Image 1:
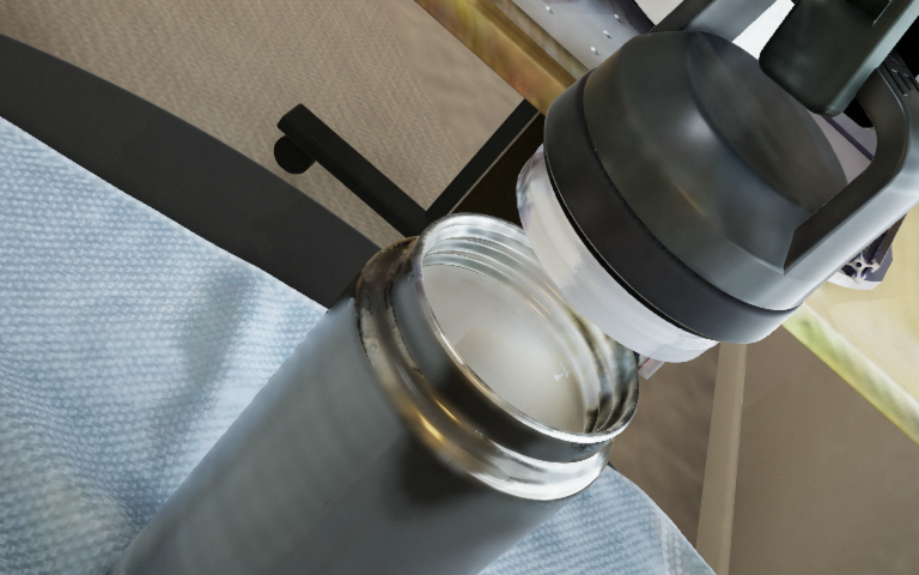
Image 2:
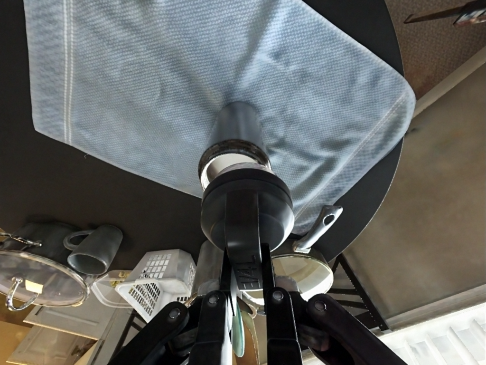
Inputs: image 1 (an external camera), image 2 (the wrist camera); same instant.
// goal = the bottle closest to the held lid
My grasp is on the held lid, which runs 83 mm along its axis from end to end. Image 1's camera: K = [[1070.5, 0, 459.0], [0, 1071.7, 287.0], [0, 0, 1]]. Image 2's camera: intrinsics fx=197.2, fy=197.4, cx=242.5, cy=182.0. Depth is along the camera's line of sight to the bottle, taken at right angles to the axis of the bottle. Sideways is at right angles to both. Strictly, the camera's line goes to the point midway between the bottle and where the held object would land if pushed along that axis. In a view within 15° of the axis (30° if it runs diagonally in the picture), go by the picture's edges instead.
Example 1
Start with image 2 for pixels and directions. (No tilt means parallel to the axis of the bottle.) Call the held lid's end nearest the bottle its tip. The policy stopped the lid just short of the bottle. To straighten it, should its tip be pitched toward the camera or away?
Its tip should be pitched away from the camera.

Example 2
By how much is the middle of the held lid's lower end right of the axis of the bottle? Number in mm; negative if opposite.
12.8

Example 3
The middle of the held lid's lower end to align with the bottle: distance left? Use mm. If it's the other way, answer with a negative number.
12.8

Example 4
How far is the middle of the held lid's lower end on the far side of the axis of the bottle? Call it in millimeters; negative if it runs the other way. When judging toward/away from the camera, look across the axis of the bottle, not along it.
-6.4

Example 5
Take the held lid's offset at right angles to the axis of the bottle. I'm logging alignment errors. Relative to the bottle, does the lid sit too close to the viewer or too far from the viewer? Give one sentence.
It sits too close to the viewer.

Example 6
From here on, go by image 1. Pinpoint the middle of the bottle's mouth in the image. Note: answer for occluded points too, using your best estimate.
[533, 319]

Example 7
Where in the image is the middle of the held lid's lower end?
[618, 252]

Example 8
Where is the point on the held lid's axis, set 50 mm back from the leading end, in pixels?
[761, 129]

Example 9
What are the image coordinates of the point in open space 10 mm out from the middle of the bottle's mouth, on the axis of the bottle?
[557, 296]

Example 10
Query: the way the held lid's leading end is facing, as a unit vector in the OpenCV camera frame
[-0.58, 0.56, 0.59]

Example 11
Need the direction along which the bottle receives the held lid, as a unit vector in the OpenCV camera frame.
[-0.57, 0.60, 0.56]

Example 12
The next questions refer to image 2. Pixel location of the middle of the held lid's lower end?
[246, 192]

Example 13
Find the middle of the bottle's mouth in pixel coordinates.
[234, 183]

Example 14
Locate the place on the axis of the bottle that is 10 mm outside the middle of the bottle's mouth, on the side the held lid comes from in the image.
[233, 188]

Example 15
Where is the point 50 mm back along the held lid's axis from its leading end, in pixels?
[247, 233]

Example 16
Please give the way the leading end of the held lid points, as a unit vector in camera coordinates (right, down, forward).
[0.00, -0.60, 0.80]

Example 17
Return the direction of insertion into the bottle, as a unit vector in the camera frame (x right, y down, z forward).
[0.00, -0.56, 0.83]

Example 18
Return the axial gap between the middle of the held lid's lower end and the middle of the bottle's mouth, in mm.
24.3 mm

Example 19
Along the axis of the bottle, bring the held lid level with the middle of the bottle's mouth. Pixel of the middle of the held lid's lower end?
[246, 178]

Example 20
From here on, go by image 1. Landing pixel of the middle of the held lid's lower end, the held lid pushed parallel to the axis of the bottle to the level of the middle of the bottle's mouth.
[560, 307]

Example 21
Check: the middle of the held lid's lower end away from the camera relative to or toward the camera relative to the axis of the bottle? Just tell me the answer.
away

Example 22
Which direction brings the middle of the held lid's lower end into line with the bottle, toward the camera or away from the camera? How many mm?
toward, 14.0 mm
